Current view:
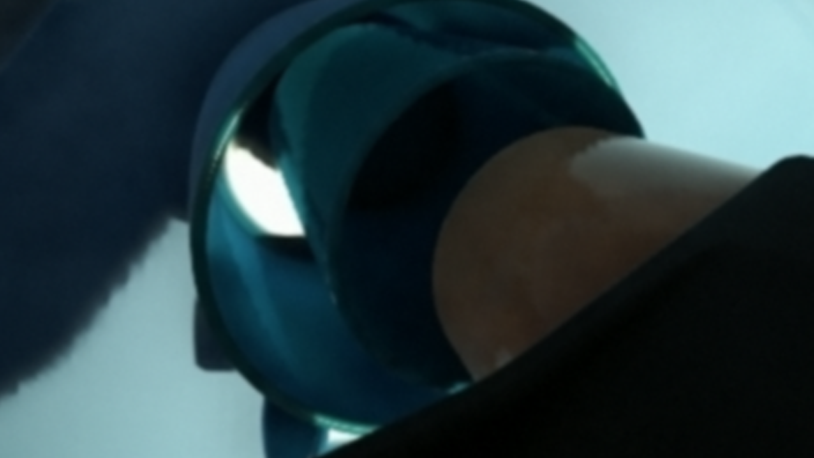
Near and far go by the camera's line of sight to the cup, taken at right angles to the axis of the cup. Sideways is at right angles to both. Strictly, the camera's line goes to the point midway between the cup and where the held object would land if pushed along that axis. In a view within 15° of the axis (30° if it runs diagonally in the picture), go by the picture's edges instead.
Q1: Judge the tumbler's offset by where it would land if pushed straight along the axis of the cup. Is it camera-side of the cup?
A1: No.
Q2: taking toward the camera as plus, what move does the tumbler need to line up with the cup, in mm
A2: +5 mm
